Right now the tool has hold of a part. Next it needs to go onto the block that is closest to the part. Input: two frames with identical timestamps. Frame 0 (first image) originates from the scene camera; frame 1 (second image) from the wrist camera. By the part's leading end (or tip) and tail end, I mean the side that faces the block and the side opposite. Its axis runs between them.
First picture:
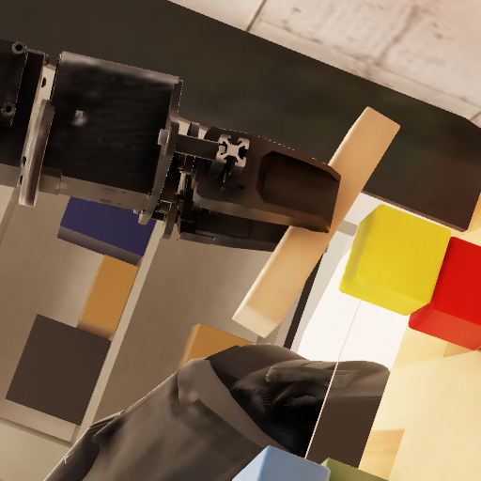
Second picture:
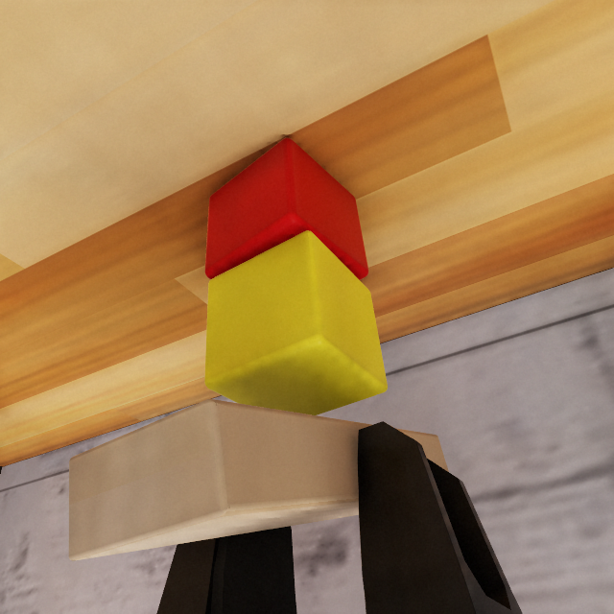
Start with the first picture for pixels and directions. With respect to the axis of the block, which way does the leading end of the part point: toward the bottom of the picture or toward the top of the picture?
down
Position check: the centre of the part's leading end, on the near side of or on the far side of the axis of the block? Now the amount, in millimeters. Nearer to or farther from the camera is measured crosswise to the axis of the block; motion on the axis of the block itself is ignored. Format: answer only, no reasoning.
near side, 1 mm
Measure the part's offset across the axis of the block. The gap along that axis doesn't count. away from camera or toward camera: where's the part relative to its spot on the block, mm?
toward camera, 1 mm
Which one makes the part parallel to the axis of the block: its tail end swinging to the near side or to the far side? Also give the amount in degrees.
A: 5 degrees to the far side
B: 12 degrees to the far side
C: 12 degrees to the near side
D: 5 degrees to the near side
D
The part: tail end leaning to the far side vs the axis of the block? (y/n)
yes
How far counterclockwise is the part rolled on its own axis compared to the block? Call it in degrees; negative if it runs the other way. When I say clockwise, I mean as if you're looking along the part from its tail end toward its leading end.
0
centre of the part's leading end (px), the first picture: (332, 232)
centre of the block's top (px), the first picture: (357, 247)
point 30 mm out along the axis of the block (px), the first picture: (283, 219)
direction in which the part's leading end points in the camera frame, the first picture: [0.84, 0.54, 0.01]
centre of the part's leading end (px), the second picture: (303, 442)
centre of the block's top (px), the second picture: (300, 390)
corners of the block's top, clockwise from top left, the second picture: (200, 388), (320, 339), (392, 392), (284, 428)
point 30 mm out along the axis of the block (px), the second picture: (311, 538)
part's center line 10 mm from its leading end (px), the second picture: (314, 491)
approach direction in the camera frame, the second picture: [-0.08, -0.82, 0.57]
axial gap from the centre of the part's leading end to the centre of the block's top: 11 mm
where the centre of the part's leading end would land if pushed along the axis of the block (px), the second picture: (299, 394)
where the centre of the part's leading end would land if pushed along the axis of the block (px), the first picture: (359, 242)
